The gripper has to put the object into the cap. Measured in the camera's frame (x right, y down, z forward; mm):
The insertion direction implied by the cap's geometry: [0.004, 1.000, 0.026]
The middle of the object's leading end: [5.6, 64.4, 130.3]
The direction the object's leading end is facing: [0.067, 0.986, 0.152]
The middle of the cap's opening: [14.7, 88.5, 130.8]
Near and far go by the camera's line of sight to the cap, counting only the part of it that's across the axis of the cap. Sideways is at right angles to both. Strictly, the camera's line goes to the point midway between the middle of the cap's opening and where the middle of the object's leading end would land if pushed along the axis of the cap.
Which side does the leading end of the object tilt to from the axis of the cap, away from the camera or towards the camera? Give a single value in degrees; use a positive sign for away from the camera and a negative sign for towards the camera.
+8

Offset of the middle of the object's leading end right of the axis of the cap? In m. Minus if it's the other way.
-0.0090

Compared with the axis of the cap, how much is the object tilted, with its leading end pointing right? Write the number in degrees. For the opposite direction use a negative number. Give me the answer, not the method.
+3
